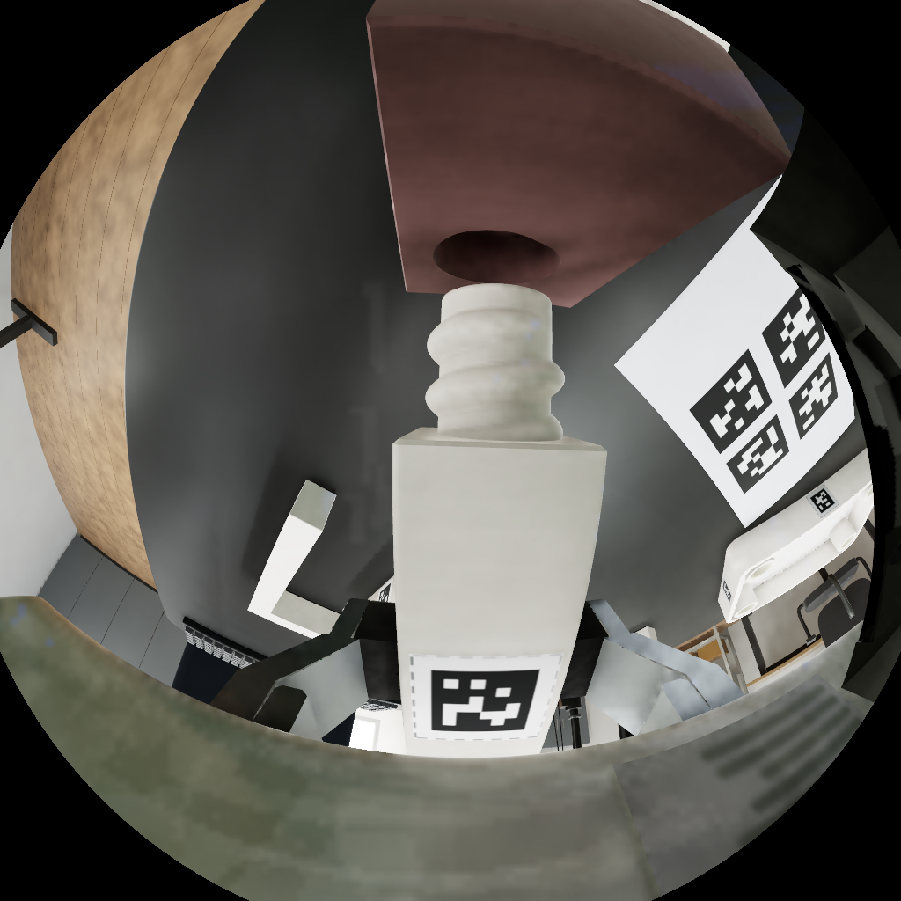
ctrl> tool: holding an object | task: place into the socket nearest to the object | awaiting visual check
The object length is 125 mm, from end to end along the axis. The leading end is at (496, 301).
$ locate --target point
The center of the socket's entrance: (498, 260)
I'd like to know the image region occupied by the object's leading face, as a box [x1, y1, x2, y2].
[441, 282, 551, 315]

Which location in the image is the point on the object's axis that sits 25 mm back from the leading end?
(493, 434)

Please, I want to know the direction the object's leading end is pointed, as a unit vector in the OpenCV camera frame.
[0.03, -0.99, -0.13]

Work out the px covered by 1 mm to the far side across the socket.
2.1

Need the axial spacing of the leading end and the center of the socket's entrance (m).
0.0101 m

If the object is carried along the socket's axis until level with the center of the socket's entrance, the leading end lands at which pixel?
(497, 254)

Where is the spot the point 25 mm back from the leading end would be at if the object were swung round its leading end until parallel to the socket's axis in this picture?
(492, 434)

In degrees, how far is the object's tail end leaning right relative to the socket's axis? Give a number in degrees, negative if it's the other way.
0.6

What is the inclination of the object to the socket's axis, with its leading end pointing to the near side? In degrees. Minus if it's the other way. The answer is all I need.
1.1

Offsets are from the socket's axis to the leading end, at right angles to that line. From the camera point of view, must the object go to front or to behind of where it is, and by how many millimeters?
To behind, 2.7 mm

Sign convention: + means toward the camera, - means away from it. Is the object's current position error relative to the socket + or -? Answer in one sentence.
The error is +.
